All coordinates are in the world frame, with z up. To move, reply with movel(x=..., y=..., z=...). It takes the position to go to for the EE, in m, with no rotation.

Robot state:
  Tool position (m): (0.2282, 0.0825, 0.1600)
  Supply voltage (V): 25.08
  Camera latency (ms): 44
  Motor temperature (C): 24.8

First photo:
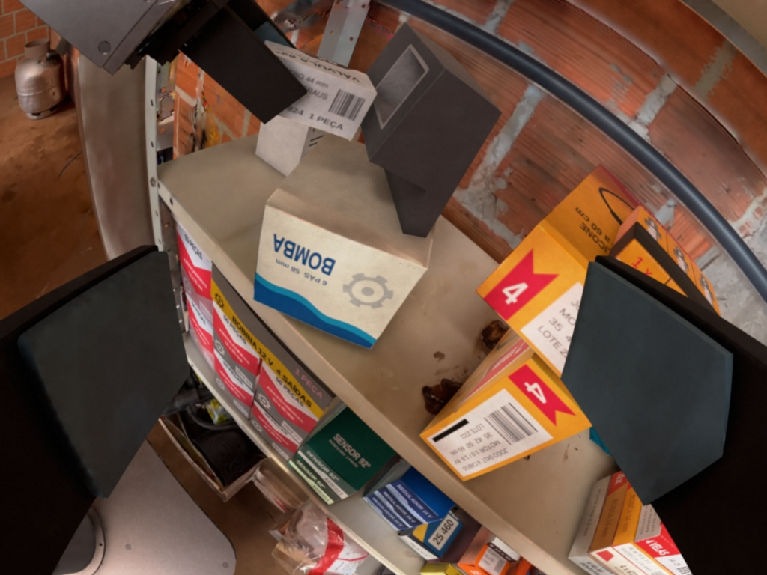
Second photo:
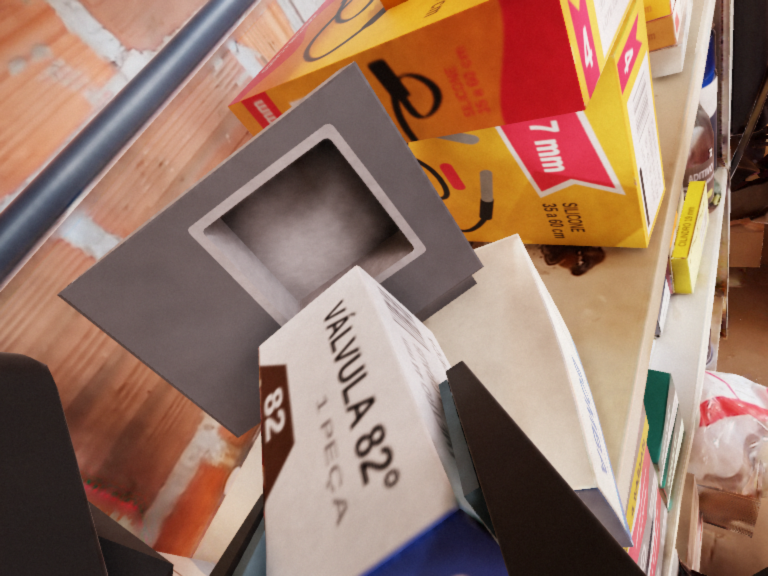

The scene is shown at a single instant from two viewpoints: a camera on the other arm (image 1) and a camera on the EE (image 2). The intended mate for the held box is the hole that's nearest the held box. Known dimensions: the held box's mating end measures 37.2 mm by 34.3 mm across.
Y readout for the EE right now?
0.0825 m
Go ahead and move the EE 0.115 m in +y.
movel(x=0.2282, y=0.1975, z=0.1600)
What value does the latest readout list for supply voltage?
25.08 V
